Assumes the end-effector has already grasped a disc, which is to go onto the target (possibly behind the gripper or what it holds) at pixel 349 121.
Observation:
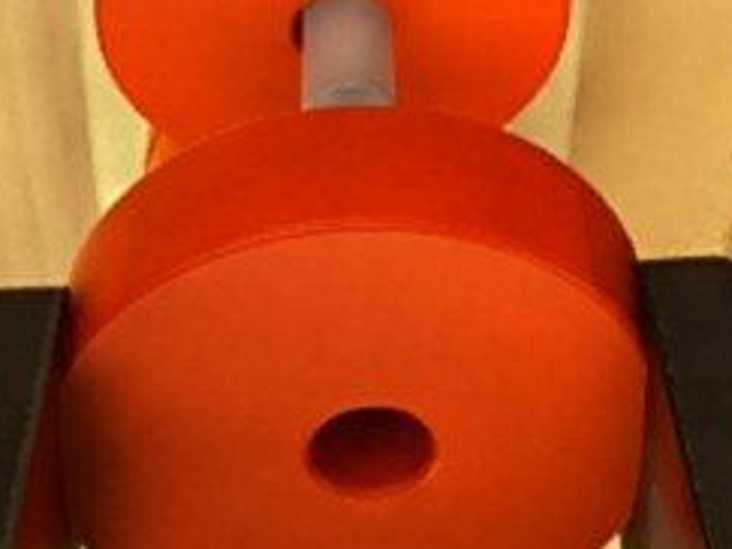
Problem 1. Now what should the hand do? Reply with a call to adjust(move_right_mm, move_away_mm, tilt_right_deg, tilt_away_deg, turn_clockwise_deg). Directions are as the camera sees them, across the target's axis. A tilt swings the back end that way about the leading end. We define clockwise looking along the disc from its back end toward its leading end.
adjust(-0.3, 2.1, 1, 6, 0)
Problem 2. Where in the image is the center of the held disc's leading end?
(358, 323)
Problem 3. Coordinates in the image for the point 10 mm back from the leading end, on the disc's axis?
(359, 450)
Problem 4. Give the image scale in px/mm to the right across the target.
13.7
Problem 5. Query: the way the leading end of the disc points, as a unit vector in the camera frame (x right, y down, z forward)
[-0.09, -0.52, 0.85]
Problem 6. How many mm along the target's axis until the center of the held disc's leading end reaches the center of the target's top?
19.7 mm
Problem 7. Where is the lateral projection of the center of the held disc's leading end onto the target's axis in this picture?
(354, 344)
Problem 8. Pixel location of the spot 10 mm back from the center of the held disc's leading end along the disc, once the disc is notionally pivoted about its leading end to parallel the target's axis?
(361, 461)
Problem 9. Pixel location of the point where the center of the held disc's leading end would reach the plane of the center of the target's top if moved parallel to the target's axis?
(353, 101)
